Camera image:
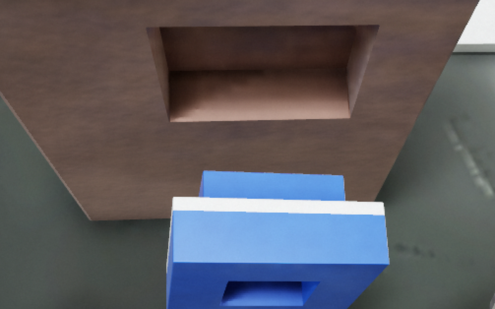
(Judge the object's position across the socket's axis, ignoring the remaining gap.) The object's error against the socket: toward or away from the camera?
Away

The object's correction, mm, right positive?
1 mm

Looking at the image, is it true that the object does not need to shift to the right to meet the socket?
No

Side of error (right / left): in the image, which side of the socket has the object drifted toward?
Left

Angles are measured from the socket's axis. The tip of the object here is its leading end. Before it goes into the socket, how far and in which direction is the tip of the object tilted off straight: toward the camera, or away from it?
5° away from the camera

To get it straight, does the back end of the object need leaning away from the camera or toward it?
Away from the camera

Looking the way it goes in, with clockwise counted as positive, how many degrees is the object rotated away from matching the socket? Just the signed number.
+7

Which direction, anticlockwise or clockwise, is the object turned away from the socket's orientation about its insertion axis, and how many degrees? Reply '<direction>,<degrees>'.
clockwise,7

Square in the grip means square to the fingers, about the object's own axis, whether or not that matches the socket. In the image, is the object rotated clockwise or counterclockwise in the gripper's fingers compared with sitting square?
clockwise

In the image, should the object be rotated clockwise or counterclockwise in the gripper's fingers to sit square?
counterclockwise

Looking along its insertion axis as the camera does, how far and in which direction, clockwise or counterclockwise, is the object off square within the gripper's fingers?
It's 9° clockwise off square in the fingers.
